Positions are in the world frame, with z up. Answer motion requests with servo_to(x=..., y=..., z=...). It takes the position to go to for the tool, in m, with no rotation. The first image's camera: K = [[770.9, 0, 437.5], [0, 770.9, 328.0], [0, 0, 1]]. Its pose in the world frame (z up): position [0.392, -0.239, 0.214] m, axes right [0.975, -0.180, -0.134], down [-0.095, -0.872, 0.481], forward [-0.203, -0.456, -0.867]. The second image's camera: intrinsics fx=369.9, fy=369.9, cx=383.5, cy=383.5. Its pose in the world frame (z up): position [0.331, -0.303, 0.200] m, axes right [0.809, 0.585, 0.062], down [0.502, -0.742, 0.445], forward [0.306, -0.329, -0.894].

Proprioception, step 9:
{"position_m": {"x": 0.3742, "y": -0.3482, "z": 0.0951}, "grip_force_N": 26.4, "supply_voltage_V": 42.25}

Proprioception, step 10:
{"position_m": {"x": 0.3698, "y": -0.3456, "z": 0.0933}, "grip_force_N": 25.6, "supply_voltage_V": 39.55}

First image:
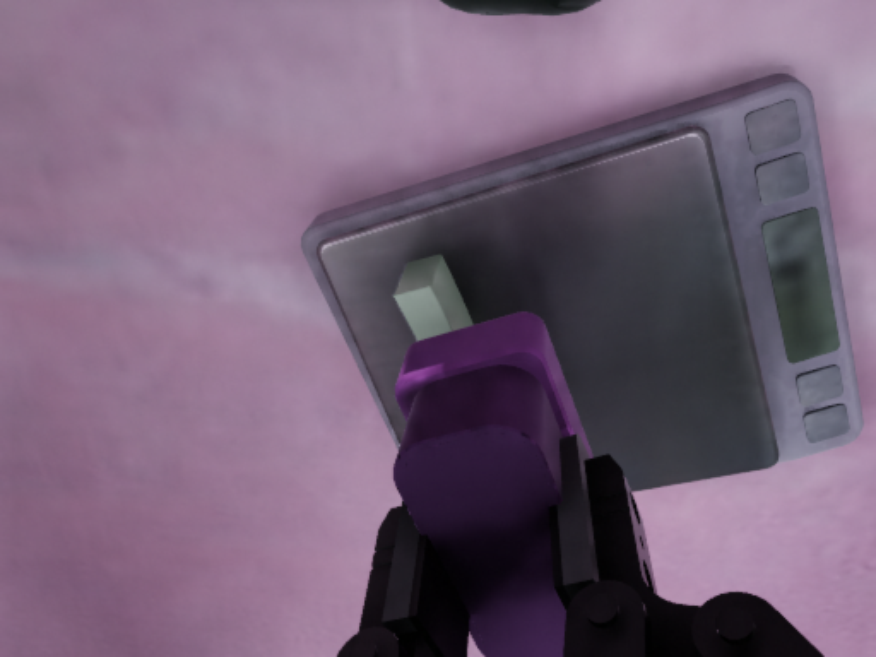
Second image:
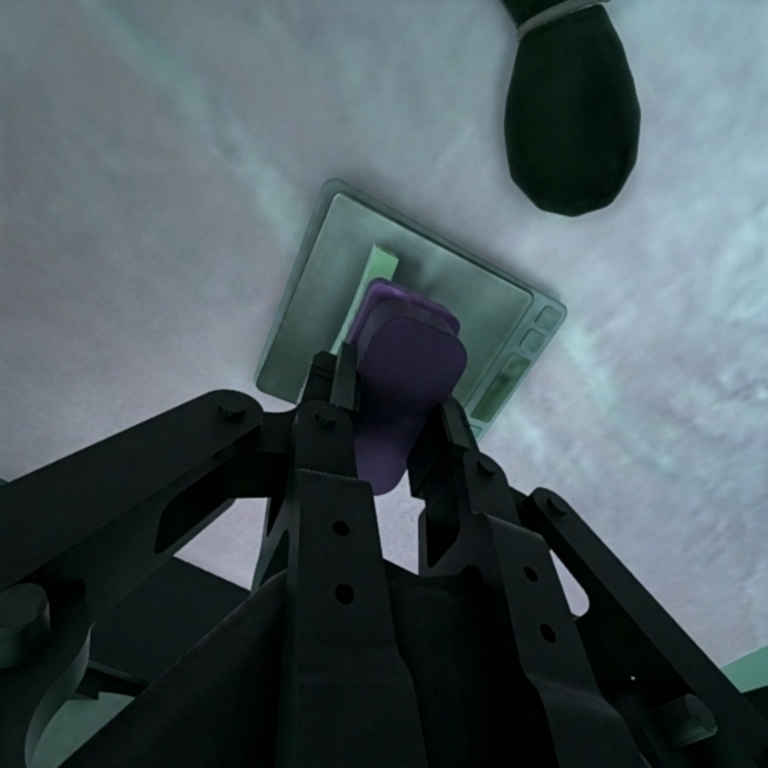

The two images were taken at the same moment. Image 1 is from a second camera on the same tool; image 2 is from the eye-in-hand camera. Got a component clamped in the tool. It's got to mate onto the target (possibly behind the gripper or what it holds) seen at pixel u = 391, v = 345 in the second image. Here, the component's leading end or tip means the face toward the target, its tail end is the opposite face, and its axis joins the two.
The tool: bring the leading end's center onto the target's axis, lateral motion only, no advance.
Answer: servo_to(x=0.3781, y=-0.3438, z=0.0933)
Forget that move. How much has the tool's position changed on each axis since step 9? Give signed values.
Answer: {"x": -0.0044, "y": 0.0026, "z": -0.0018}
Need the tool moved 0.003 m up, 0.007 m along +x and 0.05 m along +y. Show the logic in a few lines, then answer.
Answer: Now at {"x": 0.3698, "y": -0.3456, "z": 0.0933}
Move by {"x": 0.0070, "y": 0.0500, "z": 0.0030}
x: 0.3698 + 0.0070 = 0.3768
y: -0.3456 + 0.0500 = -0.2956
z: 0.0933 + 0.0030 = 0.0963
=> servo_to(x=0.3768, y=-0.2956, z=0.0963)
